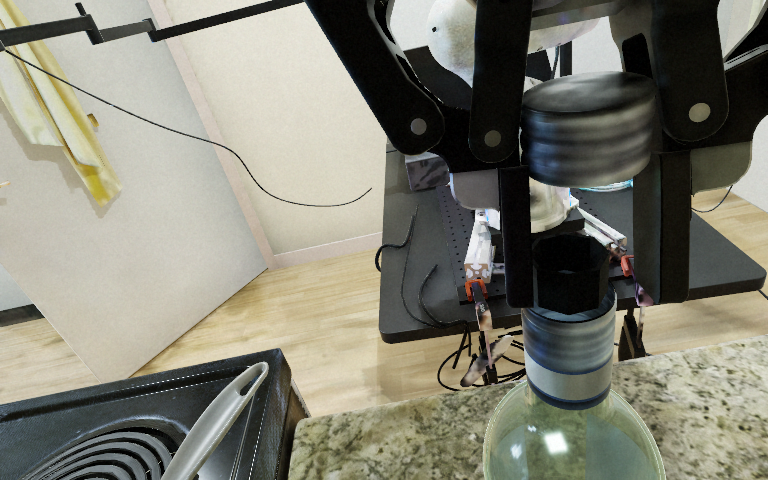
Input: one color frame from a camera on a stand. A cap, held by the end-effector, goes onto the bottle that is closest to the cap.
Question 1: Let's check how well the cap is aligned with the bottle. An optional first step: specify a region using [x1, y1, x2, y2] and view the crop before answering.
[370, 20, 720, 370]
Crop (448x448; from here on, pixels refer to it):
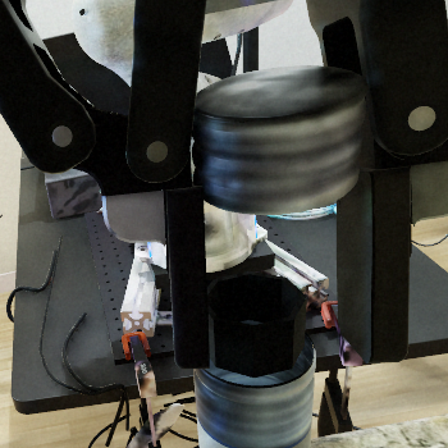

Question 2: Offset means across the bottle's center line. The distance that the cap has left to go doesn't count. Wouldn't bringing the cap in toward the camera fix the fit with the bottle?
No

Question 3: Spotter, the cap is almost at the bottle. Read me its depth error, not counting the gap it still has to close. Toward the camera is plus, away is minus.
+7.4 mm

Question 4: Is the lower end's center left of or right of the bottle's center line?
right

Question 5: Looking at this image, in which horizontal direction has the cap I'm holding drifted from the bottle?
To the right.
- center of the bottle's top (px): (251, 297)
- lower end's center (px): (271, 180)
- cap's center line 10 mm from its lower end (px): (272, 132)
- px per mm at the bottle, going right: 4.5
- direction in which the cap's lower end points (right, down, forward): [0.22, 0.82, 0.52]
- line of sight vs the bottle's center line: 55 degrees
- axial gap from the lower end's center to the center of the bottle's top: 34.0 mm
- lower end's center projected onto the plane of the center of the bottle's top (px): (269, 316)
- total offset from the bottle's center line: 8.5 mm
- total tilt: 1 degree
